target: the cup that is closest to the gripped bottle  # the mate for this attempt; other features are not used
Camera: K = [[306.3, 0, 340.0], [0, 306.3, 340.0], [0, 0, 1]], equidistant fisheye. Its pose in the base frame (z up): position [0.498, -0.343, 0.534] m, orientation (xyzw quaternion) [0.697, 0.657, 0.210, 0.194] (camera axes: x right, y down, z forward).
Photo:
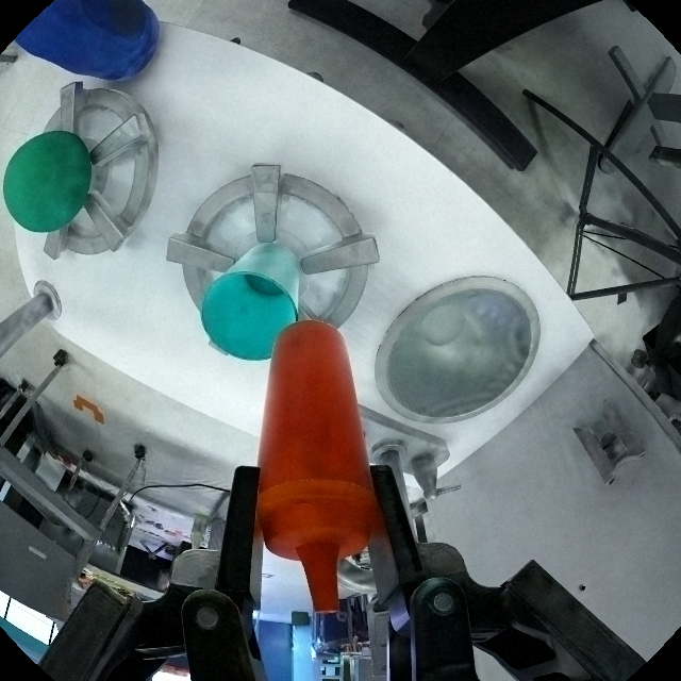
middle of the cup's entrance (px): (247, 320)

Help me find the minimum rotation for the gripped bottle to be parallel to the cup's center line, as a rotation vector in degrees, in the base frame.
[1, -2, 0]

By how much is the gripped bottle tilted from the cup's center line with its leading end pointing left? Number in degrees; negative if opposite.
+2

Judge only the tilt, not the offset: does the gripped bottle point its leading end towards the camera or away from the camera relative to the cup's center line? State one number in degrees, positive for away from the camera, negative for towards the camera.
-1
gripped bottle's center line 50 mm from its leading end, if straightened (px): (304, 432)
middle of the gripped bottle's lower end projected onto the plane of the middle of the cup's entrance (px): (310, 344)

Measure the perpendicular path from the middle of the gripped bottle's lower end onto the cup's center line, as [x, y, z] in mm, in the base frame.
[-15.7, -28.4, 0.0]
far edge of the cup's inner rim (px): (241, 357)
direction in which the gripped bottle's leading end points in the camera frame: [-0.06, -0.57, 0.82]

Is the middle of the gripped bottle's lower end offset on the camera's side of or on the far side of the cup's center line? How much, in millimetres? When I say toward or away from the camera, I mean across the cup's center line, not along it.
far side, 4.6 mm
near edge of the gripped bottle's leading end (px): (320, 319)

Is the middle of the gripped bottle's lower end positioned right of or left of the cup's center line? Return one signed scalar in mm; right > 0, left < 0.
+32.1

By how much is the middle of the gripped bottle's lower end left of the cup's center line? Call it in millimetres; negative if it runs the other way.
-32.1
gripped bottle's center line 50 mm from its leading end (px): (307, 435)
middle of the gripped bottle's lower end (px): (310, 349)
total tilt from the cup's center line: 2 degrees
